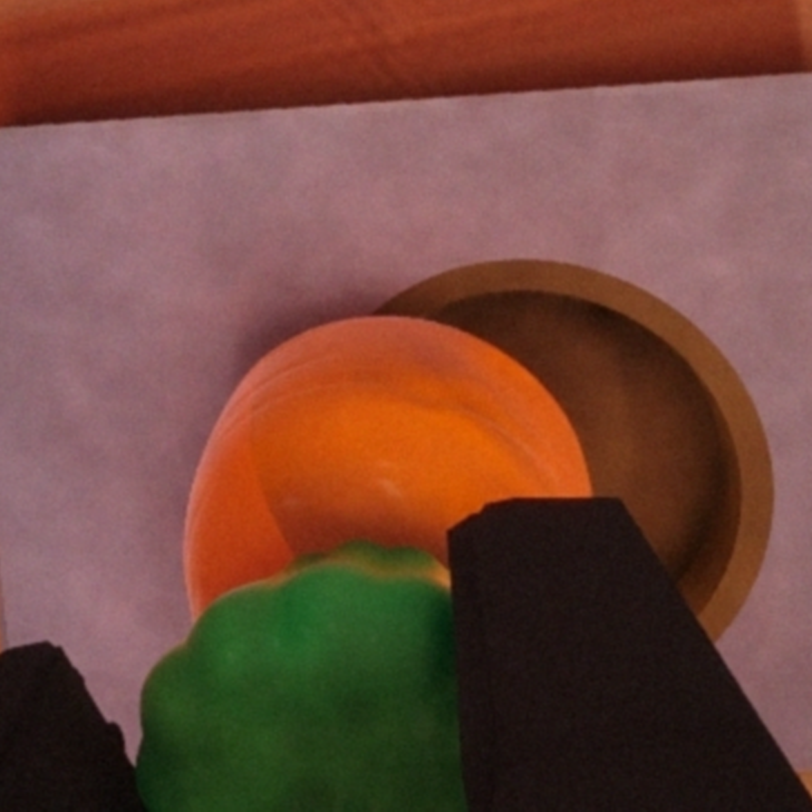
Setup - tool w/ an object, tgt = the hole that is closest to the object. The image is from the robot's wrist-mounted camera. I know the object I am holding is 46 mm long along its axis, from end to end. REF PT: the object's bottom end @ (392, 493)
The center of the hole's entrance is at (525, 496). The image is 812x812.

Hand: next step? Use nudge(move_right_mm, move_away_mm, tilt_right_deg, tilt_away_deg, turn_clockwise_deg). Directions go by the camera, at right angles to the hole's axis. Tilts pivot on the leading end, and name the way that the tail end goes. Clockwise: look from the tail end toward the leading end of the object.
nudge(13.0, 1.8, 1, -9, 0)
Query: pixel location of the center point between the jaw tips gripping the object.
(338, 692)
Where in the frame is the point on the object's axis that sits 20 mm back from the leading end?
(375, 606)
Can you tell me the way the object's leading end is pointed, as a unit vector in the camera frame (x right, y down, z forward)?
[0.12, -0.31, 0.94]
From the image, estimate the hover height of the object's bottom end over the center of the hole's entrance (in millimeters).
5.7
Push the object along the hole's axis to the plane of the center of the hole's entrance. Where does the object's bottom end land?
(395, 476)
